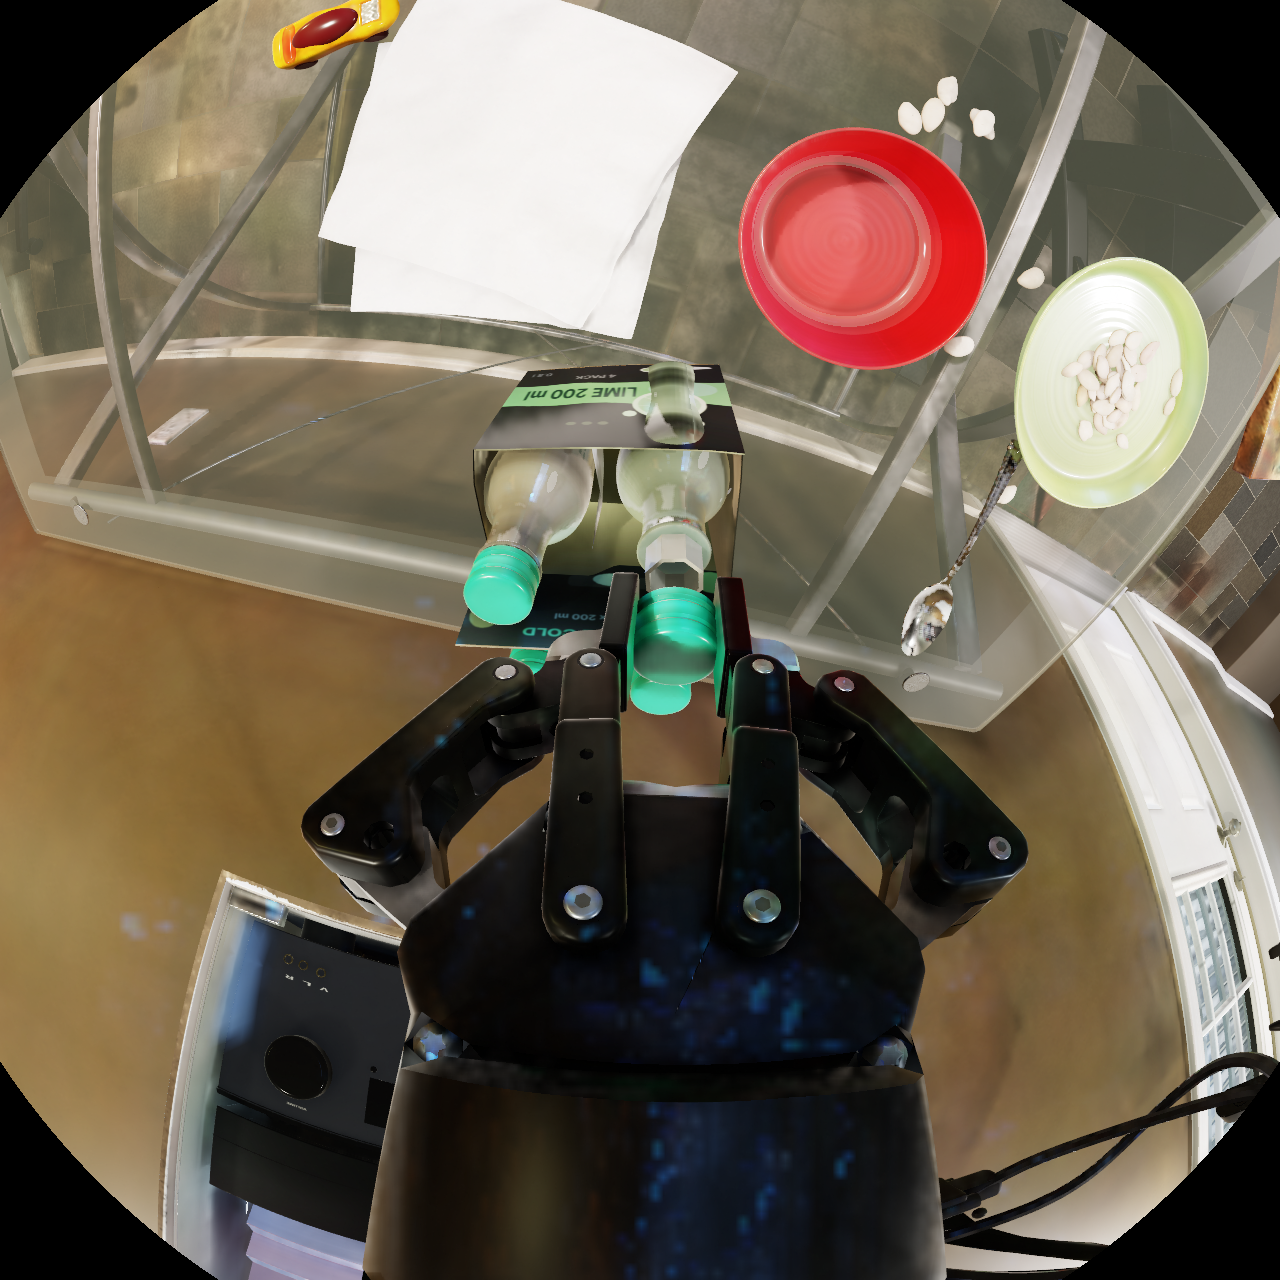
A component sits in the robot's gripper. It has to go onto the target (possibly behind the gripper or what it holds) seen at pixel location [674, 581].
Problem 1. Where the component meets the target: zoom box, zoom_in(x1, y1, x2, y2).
zoom_in(540, 520, 750, 730)
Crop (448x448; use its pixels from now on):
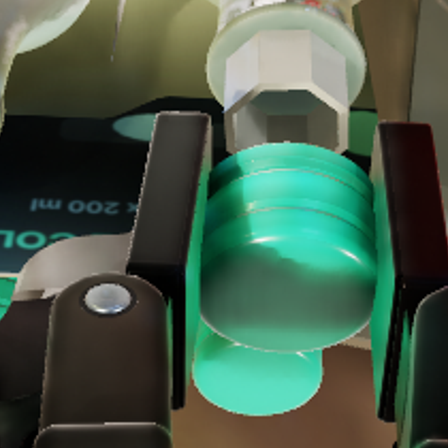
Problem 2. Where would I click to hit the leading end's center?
[287, 207]
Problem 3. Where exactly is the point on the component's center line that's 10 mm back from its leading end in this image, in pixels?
[286, 262]
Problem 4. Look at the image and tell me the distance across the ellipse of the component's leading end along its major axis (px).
184
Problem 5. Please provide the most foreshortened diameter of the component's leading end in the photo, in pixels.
125
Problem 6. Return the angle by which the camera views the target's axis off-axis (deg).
41
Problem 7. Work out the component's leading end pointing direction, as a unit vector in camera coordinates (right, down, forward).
[0.05, -0.76, 0.65]
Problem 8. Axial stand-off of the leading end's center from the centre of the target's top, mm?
20.8 mm
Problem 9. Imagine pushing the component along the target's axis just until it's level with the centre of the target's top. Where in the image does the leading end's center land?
[287, 109]
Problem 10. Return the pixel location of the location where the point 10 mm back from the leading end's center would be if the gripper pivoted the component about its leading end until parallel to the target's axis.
[286, 260]
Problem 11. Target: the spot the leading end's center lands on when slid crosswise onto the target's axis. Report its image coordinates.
[286, 228]
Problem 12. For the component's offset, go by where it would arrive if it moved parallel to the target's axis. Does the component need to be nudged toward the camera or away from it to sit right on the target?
Away from it
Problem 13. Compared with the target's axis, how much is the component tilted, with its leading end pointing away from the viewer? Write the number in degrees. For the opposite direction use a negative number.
-2
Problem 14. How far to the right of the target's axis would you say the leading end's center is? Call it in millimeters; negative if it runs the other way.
+0.1
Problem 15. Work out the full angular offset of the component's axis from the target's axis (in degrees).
2
